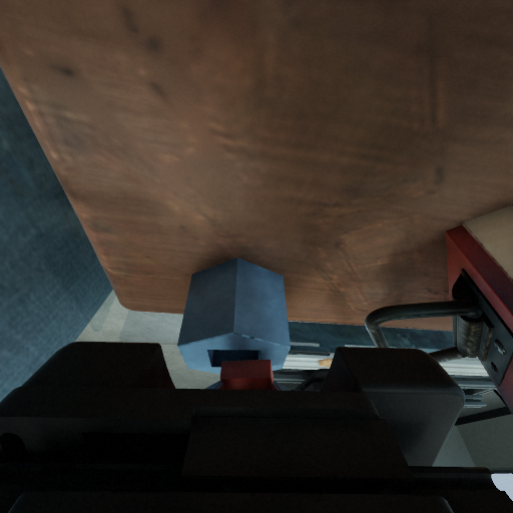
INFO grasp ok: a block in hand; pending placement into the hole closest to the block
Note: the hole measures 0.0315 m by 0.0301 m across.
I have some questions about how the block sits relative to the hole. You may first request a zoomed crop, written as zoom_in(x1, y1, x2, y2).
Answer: zoom_in(190, 300, 320, 430)
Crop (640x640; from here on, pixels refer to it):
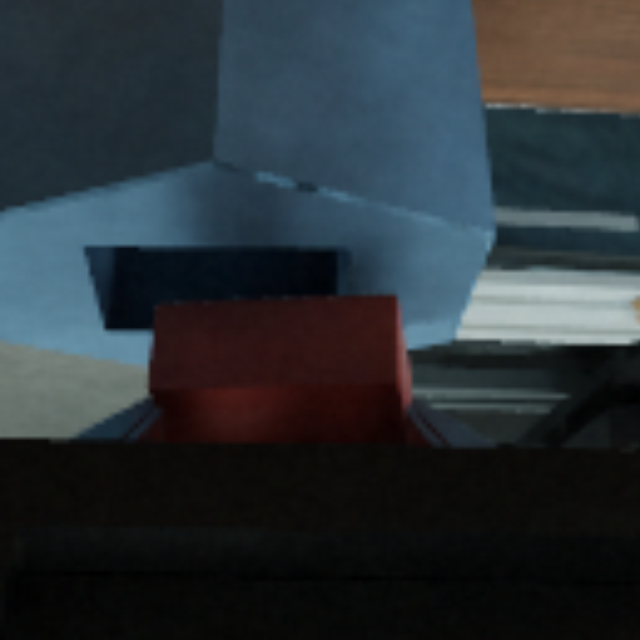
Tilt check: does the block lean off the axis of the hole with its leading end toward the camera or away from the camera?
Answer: away
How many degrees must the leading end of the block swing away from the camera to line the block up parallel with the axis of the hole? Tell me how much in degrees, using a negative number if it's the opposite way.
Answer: -3
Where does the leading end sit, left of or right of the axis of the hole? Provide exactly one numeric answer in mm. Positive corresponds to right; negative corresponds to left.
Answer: 9
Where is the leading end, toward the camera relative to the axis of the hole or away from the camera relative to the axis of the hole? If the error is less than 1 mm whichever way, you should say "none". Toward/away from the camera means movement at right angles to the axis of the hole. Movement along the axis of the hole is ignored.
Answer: away
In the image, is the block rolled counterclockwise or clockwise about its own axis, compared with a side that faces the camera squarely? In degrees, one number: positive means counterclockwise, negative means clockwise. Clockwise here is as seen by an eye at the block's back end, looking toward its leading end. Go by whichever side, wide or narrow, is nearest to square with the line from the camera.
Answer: 8
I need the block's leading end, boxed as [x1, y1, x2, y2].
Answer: [154, 290, 411, 382]
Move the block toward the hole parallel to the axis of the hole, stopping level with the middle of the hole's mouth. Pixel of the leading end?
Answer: x=290, y=299
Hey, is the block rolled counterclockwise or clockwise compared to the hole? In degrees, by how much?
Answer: 9° counterclockwise
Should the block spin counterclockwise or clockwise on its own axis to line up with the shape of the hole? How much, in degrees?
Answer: 9° clockwise
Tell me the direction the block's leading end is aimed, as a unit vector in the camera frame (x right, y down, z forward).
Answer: [0.01, -0.71, 0.71]
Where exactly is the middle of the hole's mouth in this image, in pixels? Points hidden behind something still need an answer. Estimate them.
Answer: x=220, y=293
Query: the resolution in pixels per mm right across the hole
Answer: 7.9
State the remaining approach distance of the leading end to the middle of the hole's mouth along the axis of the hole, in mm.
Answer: 5 mm
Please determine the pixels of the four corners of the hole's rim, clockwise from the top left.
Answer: x=82, y=246, x=352, y=248, x=338, y=333, x=105, y=332
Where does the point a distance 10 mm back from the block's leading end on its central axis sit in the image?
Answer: x=287, y=425
